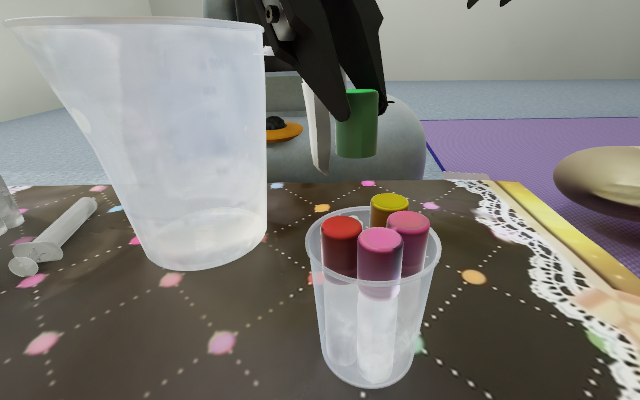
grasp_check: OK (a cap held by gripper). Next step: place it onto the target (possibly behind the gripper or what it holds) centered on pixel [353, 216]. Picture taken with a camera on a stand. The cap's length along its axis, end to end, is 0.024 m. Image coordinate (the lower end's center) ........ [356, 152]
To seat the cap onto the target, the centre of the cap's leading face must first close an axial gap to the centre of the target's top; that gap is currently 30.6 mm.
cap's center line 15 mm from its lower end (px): [356, 114]
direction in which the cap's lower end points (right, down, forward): [0.05, 0.91, 0.40]
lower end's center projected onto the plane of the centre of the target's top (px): [355, 218]

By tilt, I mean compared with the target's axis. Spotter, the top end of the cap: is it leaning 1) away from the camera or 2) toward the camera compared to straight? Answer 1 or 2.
1

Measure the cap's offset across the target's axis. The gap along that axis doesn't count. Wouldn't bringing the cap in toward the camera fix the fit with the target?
No

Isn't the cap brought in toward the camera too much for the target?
Yes

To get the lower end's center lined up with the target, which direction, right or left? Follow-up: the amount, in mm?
1.0 mm left

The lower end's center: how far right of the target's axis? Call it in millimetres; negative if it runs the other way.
1.0

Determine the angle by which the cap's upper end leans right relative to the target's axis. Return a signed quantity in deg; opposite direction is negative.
-1

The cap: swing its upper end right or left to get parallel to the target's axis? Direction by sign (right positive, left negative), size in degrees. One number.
1
